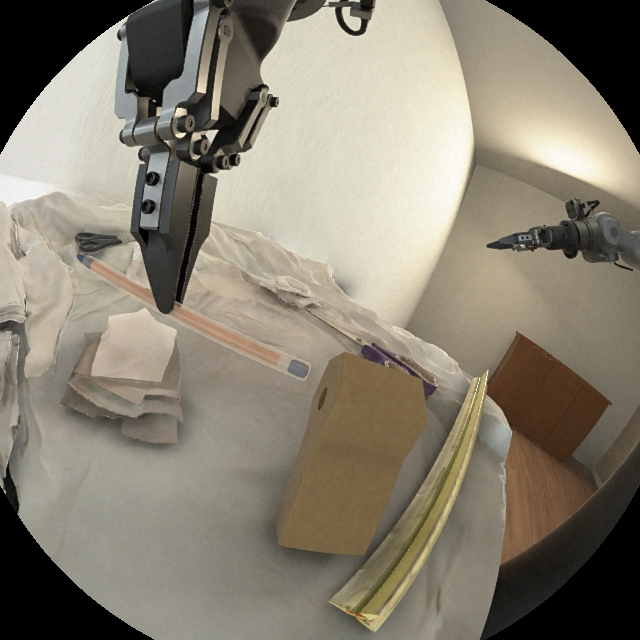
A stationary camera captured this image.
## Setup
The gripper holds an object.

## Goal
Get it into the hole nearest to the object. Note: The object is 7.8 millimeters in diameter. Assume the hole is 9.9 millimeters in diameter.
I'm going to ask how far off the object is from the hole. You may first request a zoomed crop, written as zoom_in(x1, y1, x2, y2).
zoom_in(210, 310, 360, 460)
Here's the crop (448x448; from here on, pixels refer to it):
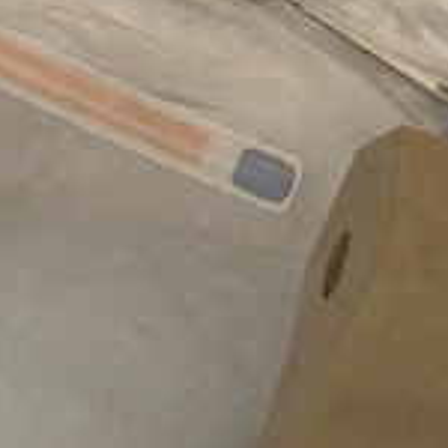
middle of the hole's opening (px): (335, 264)
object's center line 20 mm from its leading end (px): (158, 130)
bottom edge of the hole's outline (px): (323, 299)
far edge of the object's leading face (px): (288, 187)
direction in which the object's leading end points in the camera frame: [0.91, 0.40, 0.09]
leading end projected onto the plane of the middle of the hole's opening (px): (347, 206)

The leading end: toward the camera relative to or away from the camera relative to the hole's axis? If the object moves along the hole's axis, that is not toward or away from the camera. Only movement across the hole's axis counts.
away

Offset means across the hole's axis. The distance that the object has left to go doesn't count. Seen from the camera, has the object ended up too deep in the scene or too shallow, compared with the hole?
Too deep

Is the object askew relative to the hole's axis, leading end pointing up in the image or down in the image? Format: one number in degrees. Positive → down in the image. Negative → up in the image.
3
